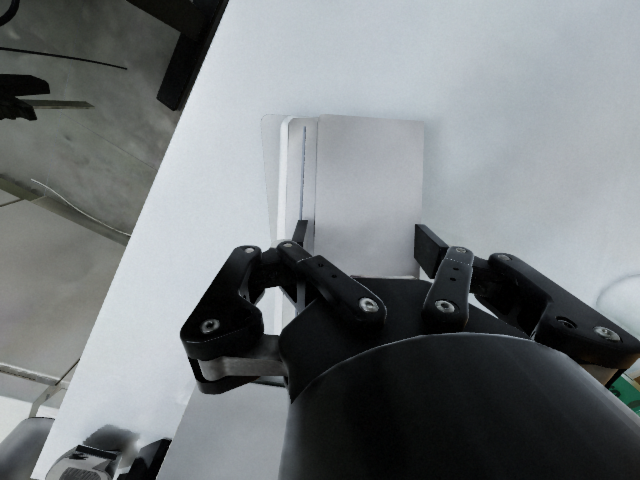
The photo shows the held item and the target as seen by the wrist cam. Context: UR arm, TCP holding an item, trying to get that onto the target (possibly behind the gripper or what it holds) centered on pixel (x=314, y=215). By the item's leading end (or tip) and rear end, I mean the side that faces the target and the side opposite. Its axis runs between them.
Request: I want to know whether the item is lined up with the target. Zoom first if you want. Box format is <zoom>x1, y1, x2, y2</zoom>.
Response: <zoom>150, 0, 530, 380</zoom>
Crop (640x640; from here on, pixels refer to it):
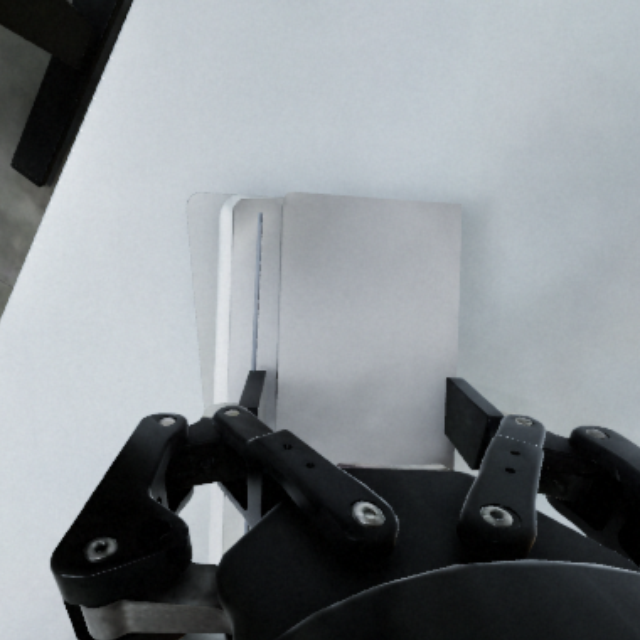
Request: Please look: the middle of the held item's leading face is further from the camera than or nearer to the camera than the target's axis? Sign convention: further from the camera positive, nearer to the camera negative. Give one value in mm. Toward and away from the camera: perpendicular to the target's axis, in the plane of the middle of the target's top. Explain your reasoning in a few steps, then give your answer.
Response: Leading end at [324, 399], target at [277, 362]
Gap along the axis ≈ 56.6 mm
Pushed straight on, it lands at [312, 353]
Its miss has a component of 3.9 px nearer to the camera
Scale that way ≈ 1.57 px/mm
Offset = 3.9 / 1.57 = 2.5 mm
Answer: -2.5
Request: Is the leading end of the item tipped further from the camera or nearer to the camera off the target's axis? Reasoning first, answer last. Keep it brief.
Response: Leading end at [324, 399]
20 mm back along its center line: [330, 399]
If it were straight, that would be at [329, 422]
The difference has a component of 20.2 px nearer to the camera
At about 2.08 px/mm, that's 20.2 / 2.08 = 9.7 mm
Its rear end leans asin(9.7 / 20) = 29° that way, so its leading end points further from the camera
Answer: Further
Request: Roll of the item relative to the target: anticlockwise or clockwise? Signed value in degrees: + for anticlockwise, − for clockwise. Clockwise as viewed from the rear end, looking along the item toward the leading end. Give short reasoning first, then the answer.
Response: Across its leading end, its midline runs from [318, 593] to [330, 206]
Matched to the target, that would run from [322, 593] to [326, 206]
So it's rolled about 1° clockwise
Answer: -1
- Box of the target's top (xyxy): [184, 192, 374, 477]
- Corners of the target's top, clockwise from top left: [184, 192], [374, 197], [340, 477], [209, 477]
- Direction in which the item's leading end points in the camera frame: [-0.03, 0.00, 1.00]
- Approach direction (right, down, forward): [-0.03, -0.49, 0.87]
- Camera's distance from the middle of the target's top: 23.1 cm
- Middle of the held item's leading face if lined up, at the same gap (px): [279, 410]
